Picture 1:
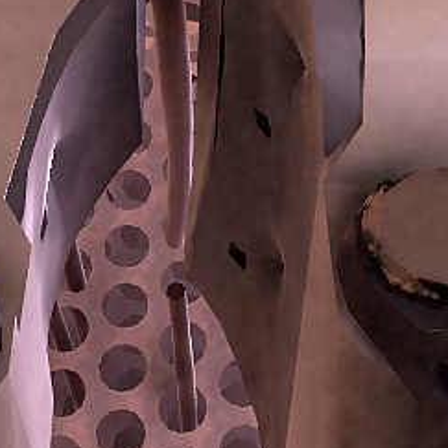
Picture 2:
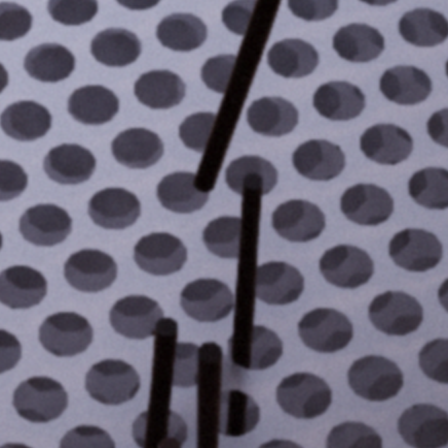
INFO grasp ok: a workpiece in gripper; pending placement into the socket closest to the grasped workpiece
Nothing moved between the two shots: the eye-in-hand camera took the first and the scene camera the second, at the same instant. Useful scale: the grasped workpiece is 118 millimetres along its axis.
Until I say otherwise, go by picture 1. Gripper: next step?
Tilt the workpiece's top 12° away from the camera, pivoting on its bottom. Then push it straight in.
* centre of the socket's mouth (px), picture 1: [183, 343]
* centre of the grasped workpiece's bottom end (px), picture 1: [175, 239]
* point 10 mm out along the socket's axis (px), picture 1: [181, 320]
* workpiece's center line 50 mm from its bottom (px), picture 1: [168, 136]
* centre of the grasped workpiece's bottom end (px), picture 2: [203, 184]
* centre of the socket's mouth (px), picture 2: [183, 364]
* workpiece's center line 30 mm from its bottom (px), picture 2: [256, 34]
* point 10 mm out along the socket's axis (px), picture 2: [185, 326]
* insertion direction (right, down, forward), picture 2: [0.04, 0.56, 0.83]
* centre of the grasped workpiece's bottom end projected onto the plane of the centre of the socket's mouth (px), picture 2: [194, 362]
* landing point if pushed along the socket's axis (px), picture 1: [182, 352]
